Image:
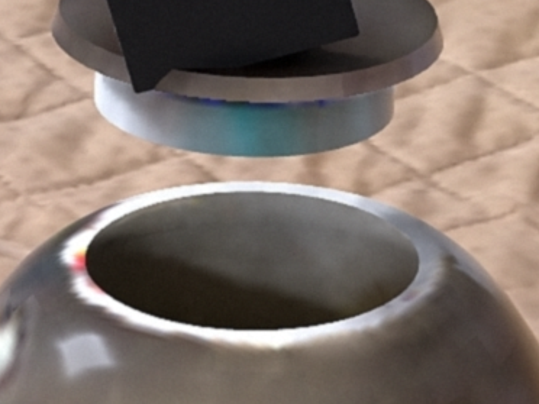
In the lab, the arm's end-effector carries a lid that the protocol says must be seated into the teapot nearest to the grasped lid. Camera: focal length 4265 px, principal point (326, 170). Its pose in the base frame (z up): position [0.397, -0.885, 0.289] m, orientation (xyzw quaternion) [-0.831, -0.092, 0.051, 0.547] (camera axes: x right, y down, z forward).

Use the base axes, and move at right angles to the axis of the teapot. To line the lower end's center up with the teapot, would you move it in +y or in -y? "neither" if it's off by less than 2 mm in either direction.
-y

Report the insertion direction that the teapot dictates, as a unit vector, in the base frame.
[0.00, 0.00, -1.00]

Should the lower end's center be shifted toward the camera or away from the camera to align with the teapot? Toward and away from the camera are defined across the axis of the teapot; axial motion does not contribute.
toward

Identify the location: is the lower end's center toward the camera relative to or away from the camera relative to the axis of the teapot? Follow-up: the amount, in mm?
away, 4 mm

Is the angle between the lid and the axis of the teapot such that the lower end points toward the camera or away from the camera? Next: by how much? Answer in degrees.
toward, 2 degrees

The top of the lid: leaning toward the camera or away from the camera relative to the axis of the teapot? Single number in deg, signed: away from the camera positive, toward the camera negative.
2

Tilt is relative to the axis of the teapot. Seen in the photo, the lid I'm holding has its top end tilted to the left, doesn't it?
No

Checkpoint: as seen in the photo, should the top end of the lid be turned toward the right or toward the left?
left

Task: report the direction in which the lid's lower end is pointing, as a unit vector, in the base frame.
[-0.03, -0.03, -1.00]

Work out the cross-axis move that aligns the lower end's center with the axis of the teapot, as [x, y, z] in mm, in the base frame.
[1.9, -3.7, 0.0]

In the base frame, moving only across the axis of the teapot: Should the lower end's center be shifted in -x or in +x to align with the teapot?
+x
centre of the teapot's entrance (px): (252, 258)
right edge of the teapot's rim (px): (420, 260)
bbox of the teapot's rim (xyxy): [84, 191, 420, 331]
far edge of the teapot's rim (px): (252, 191)
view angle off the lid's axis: 69 degrees
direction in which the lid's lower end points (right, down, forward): [-0.05, 0.93, 0.37]
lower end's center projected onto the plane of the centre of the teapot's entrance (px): (243, 244)
